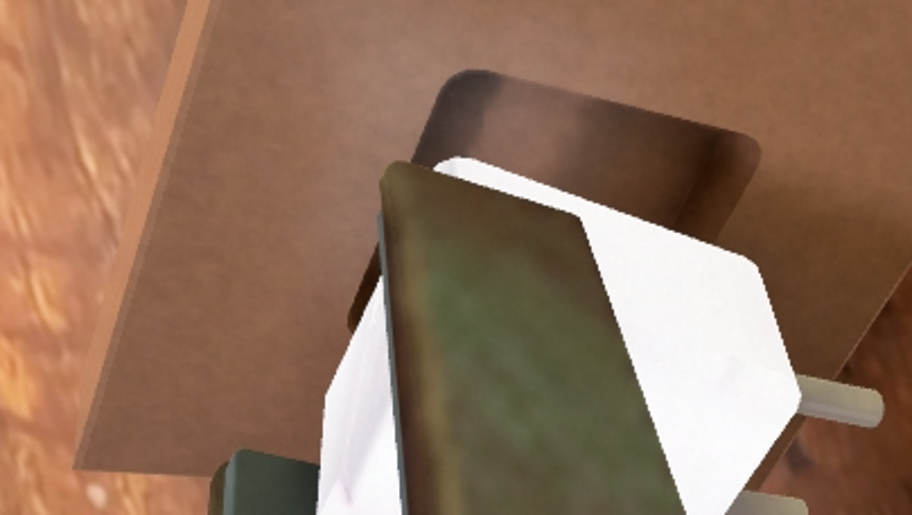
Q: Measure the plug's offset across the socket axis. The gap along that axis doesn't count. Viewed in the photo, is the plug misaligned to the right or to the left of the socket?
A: Left
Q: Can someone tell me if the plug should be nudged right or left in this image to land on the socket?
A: It should be nudged right.
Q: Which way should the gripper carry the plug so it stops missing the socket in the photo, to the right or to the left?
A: It should carry it to the right.
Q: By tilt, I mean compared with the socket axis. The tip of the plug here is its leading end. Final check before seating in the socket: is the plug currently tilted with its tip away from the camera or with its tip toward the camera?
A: It is tilted with its tip 6° away from the camera.
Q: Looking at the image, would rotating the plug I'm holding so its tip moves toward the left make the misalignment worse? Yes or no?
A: No
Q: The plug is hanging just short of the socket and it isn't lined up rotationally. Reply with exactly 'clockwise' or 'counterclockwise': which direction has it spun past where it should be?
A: clockwise
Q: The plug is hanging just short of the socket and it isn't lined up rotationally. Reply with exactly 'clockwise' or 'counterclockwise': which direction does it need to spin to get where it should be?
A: counterclockwise
